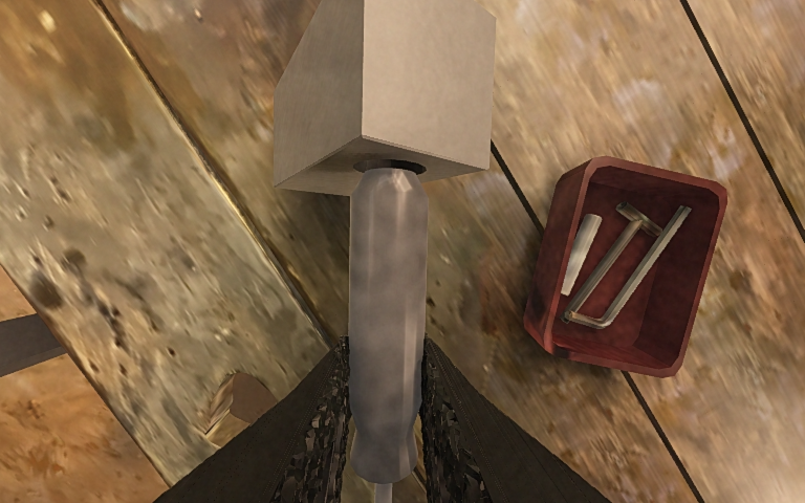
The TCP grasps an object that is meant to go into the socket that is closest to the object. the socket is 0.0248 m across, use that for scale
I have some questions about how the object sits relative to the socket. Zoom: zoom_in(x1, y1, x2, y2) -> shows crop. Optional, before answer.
zoom_in(220, 20, 680, 480)
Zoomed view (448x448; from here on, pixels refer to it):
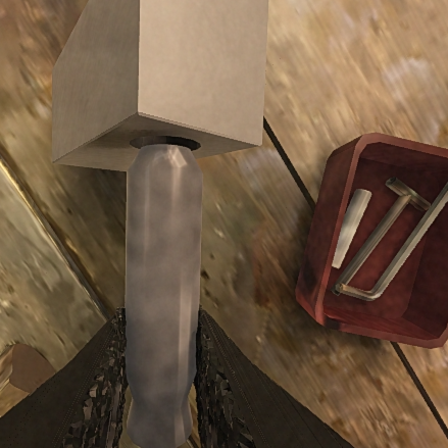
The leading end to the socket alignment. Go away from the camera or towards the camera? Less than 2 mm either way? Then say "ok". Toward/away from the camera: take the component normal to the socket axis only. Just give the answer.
Away
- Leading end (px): (165, 147)
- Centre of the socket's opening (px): (165, 145)
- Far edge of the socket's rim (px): (165, 152)
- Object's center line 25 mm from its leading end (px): (164, 227)
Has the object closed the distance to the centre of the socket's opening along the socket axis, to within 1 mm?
No
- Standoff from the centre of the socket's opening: 3.0 mm
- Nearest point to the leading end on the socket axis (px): (165, 154)
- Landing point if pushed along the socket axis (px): (166, 137)
